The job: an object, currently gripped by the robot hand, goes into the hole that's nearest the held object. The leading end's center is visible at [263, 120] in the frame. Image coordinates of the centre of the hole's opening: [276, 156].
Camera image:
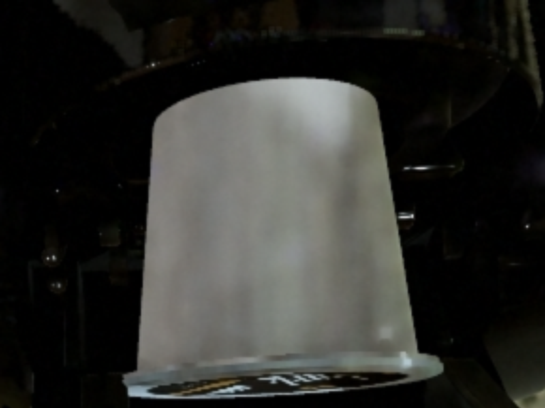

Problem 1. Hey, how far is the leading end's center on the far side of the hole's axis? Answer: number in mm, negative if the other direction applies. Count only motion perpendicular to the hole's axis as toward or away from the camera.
-29.5
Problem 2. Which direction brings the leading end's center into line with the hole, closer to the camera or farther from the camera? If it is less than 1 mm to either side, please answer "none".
Farther
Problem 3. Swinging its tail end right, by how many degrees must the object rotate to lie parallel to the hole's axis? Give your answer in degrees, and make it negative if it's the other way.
0.9
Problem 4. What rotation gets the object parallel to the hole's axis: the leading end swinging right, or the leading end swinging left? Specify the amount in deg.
Left, 0.9 degrees
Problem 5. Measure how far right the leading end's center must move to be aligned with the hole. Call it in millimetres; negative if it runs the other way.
1.8
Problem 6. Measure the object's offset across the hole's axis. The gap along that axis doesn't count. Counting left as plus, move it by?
-1.8 mm
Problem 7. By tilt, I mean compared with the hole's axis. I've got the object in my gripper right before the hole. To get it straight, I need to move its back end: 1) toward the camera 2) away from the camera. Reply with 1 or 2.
1
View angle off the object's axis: 71.6 degrees
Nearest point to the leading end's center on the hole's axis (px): [277, 178]
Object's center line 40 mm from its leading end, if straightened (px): [278, 363]
